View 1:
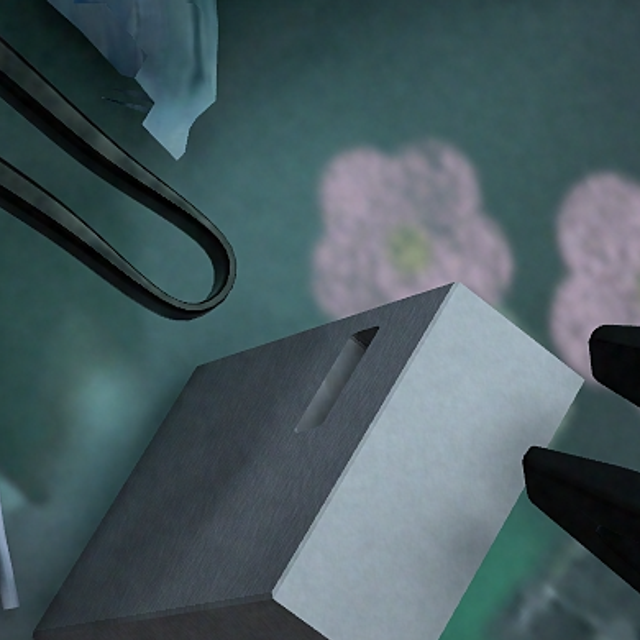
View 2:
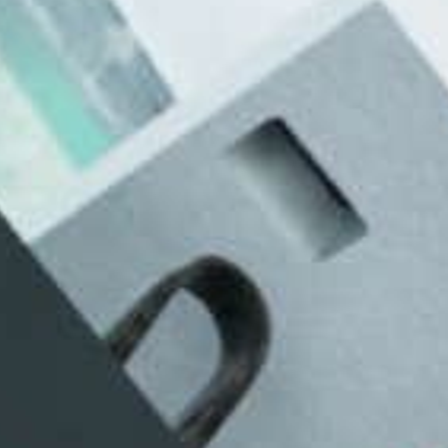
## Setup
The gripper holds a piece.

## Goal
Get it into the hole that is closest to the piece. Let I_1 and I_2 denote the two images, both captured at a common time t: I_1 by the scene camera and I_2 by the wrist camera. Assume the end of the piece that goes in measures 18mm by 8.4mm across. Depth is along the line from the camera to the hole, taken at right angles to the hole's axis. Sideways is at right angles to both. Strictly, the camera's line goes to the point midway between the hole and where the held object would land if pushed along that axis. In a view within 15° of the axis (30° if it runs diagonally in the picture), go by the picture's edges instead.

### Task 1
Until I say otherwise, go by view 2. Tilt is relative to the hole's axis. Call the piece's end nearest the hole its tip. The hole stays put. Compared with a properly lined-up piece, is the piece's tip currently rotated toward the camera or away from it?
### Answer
The tip is rotated 4.6° toward the camera.

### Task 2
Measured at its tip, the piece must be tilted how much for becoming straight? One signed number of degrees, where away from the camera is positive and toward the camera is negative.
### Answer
+4.6°

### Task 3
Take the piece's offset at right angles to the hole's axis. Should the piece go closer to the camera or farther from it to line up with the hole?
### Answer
Closer

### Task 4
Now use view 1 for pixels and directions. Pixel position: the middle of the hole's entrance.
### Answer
[336, 379]

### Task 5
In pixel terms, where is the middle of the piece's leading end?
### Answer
[222, 299]

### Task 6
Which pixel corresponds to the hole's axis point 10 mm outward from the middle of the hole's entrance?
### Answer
[291, 344]

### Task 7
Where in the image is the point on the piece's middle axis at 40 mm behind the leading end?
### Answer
[30, 152]

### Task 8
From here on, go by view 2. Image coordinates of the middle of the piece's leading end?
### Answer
[233, 291]

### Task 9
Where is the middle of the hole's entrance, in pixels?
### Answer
[294, 192]

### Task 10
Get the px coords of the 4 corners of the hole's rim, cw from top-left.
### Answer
[217, 153], [277, 112], [373, 232], [310, 267]

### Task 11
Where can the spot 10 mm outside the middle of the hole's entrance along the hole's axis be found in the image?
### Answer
[269, 229]

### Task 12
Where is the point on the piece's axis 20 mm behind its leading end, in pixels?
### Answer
[156, 380]

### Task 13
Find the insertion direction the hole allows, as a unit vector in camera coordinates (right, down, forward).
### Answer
[0.45, -0.57, 0.68]

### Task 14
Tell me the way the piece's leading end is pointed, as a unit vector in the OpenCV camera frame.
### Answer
[0.54, -0.57, 0.62]

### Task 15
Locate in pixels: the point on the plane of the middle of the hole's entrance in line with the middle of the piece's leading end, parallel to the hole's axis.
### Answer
[295, 197]

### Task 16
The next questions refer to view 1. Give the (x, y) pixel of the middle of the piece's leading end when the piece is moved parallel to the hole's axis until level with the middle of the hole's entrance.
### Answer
[333, 383]

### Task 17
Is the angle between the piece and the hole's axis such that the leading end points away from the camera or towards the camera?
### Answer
towards

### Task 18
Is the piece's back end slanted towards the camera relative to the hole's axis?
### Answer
no
